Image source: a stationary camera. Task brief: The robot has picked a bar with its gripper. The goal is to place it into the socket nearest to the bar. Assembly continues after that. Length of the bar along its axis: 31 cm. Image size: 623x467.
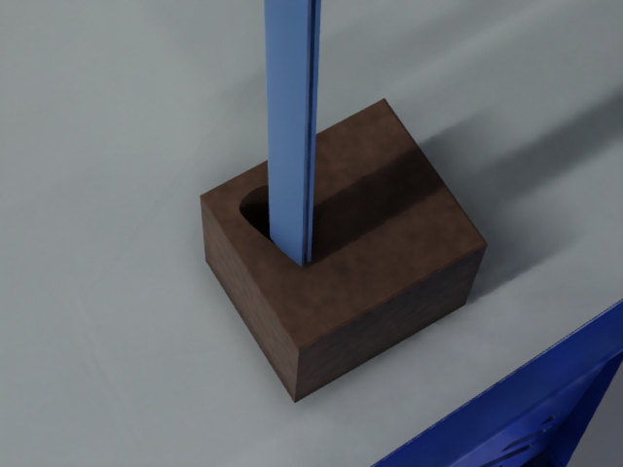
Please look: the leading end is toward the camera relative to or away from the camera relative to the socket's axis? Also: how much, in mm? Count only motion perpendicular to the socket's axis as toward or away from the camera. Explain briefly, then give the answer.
Leading end at (292, 243), socket at (273, 217)
Gap along the axis ≈ 2.6 mm
Pushed straight in, it lands at (292, 247)
Its miss has a component of 28.9 px toward the camera
Scale that way ≈ 3.78 px/mm
Offset = 28.9 / 3.78 = 7.6 mm
Final answer: toward, 7.6 mm
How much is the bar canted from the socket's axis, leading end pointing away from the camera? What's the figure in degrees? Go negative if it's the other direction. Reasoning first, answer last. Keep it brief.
If it were straight, the bar would be seen about 23° from end-on
It's seen about 24° from end-on
Its top leans 24 - 23 = 1° away from the camera, so its leading end points toward the camera
Final answer: -1
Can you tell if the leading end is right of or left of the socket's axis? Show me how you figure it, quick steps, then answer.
Leading end at (292, 243), socket at (273, 217)
Gap along the axis ≈ 2.6 mm
Pushed straight in, it lands at (292, 247)
Its miss has a component of 19.6 px right
Scale that way ≈ 4.12 px/mm
Offset = 19.6 / 4.12 = 4.8 mm
Final answer: right
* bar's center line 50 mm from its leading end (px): (293, 146)
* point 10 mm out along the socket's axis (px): (274, 200)
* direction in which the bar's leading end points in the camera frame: [-0.02, 0.41, 0.91]
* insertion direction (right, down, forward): [-0.03, 0.40, 0.92]
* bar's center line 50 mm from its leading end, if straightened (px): (297, 149)
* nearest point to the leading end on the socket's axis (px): (273, 213)
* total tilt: 1°
